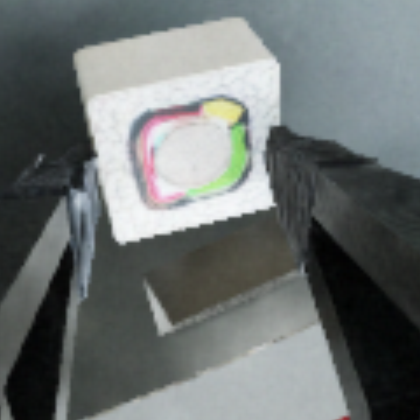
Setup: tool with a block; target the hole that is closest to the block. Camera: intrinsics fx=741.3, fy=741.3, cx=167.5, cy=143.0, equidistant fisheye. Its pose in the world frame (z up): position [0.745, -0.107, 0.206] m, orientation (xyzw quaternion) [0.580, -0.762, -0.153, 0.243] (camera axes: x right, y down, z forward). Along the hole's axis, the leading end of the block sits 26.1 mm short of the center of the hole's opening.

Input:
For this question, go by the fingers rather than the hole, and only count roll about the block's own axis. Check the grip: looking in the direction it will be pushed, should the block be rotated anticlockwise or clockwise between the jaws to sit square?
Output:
It should be rotated clockwise between the jaws.

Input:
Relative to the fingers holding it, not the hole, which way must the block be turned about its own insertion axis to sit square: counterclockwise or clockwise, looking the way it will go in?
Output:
Clockwise

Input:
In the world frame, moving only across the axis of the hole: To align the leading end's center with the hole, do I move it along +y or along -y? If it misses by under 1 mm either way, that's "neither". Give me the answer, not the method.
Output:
neither

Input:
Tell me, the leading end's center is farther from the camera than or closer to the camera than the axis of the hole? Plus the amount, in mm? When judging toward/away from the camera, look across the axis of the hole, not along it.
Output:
0.2 mm closer

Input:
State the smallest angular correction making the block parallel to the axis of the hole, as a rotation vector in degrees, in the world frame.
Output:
[0, 2, 14]

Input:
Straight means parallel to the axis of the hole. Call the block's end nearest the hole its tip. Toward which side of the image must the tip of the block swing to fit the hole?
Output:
Right

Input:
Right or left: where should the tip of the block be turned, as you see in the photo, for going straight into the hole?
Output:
right

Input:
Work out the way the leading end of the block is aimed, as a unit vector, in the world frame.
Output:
[-0.99, 0.10, -0.04]

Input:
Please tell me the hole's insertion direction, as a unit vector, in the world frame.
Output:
[-0.99, -0.15, 0.00]
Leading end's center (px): [188, 196]
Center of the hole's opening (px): [222, 272]
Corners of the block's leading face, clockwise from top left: [100, 187], [251, 153], [282, 205], [116, 244]
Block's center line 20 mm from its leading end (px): [180, 122]
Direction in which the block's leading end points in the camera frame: [0.10, 0.81, 0.57]
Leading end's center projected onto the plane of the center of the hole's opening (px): [223, 272]
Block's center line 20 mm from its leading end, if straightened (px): [156, 127]
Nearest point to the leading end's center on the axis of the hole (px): [187, 196]
